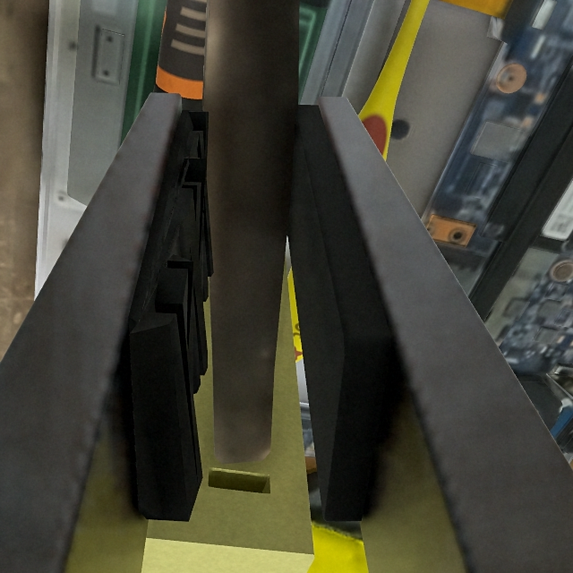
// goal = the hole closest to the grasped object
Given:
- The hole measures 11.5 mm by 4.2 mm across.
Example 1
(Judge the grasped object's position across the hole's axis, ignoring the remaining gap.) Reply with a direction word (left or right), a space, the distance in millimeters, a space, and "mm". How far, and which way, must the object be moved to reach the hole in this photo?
right 1.0 mm

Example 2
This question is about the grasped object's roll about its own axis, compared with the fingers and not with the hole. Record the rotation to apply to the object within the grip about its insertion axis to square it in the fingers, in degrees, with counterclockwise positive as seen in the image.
-5°

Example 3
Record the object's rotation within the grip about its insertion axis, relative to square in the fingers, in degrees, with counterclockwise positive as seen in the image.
+5°

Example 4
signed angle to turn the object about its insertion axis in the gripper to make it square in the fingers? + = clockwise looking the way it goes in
+5°

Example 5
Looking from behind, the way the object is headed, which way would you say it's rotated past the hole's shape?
Counterclockwise.

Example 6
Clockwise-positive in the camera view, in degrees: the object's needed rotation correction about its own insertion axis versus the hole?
5°

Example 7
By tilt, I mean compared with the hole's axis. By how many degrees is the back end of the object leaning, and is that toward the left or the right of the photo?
12°, toward the left.

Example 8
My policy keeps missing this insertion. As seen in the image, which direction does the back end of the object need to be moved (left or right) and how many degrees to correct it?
Right, 12 degrees

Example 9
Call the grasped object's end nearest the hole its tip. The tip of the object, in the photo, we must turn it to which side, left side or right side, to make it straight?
left

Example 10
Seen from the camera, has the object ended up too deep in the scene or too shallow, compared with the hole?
Too deep
